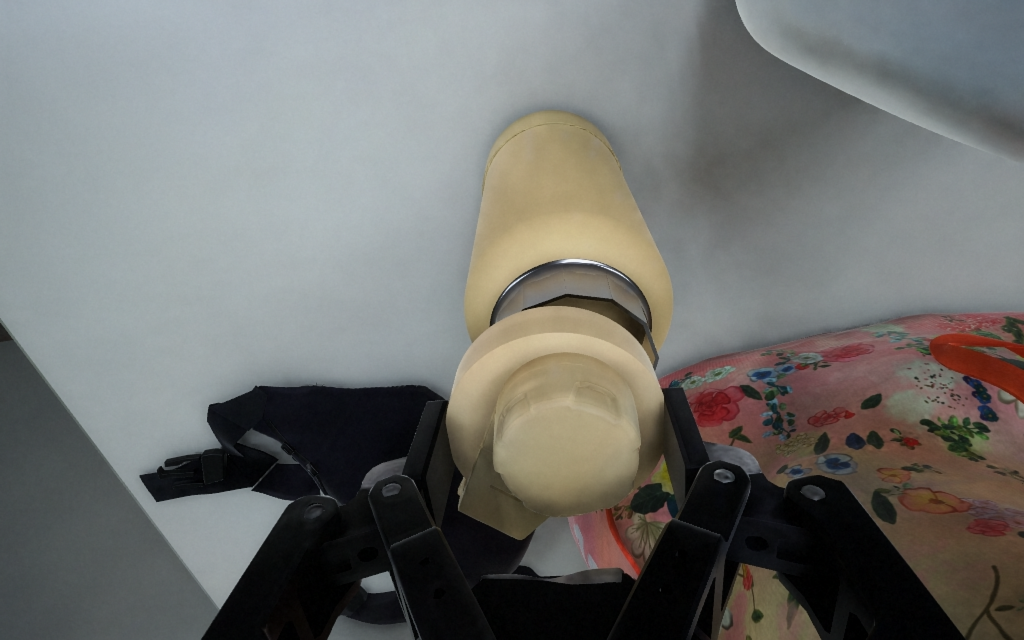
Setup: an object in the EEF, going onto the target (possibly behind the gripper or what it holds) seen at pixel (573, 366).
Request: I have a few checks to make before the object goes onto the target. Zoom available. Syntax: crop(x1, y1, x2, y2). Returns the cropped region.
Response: crop(380, 240, 720, 580)
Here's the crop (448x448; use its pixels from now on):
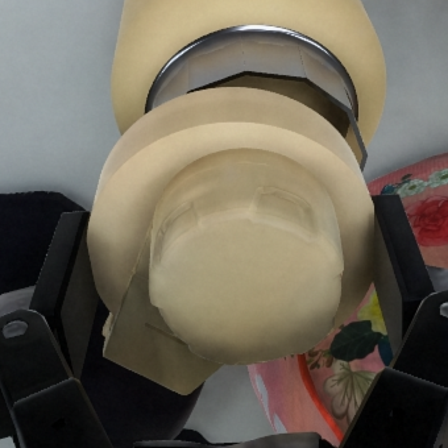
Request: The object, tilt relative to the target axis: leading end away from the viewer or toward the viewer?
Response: Away
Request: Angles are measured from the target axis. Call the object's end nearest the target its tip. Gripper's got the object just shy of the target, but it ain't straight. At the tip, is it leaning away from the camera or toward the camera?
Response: Away
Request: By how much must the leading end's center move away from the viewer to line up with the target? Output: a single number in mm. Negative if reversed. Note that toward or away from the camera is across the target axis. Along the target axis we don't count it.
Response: +4
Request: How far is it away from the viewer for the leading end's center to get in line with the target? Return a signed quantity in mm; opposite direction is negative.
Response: +4
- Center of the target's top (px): (255, 167)
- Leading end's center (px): (229, 208)
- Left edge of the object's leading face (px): (97, 218)
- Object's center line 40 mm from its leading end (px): (234, 312)
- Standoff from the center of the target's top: 22 mm
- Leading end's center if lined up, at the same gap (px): (261, 216)
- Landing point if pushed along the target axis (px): (226, 159)
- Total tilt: 6 degrees
